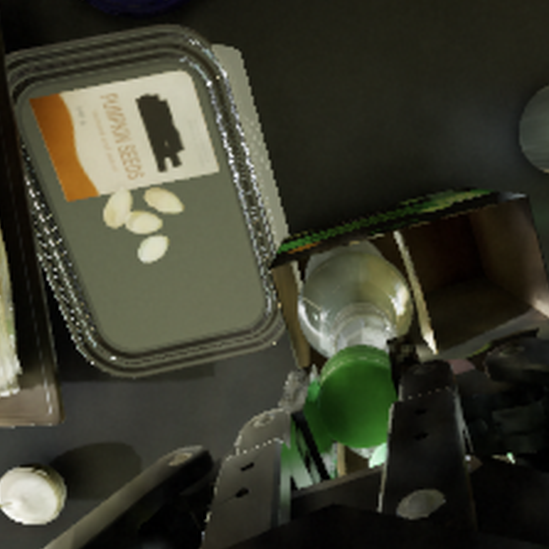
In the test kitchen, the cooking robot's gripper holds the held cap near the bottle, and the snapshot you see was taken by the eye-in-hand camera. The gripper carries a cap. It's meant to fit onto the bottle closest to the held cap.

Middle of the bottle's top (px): (368, 356)
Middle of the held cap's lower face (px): (361, 384)
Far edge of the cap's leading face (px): (371, 421)
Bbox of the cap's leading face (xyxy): [319, 344, 403, 422]
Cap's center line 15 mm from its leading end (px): (362, 404)
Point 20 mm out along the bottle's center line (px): (373, 377)
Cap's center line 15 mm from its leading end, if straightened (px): (365, 403)
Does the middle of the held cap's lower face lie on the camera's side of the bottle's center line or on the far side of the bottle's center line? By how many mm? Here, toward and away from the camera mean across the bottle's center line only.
Far side, 1.2 mm
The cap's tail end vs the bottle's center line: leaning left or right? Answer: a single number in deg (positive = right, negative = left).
-3
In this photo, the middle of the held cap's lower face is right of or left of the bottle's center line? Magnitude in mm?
Left, 3.9 mm
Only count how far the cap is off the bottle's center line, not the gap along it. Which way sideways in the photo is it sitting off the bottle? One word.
left
